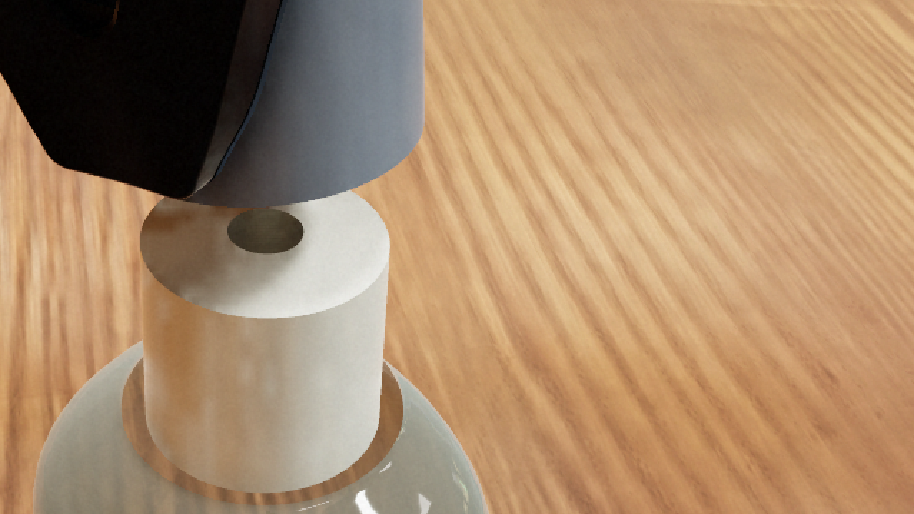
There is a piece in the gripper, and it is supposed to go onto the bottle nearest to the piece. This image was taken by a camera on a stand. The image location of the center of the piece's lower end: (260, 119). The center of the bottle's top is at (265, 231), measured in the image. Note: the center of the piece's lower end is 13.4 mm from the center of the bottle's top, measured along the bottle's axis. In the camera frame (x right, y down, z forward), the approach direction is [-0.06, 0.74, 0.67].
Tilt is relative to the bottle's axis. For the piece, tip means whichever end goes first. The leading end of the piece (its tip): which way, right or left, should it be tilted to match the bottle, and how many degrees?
Left, 4°
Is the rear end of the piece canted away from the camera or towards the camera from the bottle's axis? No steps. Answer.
away
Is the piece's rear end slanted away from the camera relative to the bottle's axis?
yes
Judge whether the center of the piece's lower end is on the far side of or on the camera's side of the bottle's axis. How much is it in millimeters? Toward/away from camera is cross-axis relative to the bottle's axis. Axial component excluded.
0.2 mm to the far side
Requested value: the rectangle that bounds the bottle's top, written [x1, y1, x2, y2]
[139, 161, 391, 311]
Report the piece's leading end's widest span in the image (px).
328
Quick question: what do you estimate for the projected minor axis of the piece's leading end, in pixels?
161
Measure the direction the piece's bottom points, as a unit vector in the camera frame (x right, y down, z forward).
[0.01, 0.77, 0.63]
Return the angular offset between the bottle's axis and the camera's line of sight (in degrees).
54
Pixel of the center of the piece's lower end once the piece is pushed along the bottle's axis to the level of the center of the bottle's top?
(259, 229)
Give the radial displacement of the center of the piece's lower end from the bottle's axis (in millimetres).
0.7
